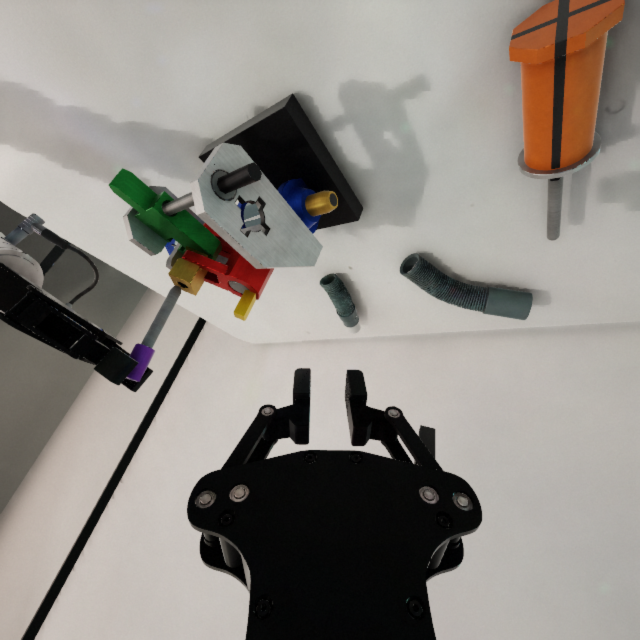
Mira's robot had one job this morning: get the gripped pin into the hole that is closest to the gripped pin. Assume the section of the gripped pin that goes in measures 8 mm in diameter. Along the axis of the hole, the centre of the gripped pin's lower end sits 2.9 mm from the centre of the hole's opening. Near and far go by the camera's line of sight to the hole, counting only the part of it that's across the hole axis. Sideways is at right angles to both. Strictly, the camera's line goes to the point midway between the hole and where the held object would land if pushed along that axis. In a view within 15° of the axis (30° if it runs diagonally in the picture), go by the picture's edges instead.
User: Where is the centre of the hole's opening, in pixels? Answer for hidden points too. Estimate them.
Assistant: (182, 285)
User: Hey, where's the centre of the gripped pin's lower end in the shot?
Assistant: (178, 287)
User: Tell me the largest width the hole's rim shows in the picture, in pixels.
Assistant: 12 px
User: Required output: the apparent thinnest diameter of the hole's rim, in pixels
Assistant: 3 px
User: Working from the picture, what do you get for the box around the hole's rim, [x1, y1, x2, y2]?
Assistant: [177, 281, 187, 288]
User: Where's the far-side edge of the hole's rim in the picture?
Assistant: (181, 286)
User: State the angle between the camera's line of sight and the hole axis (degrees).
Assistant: 72 degrees
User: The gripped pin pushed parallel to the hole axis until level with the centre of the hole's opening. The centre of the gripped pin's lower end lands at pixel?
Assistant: (179, 284)
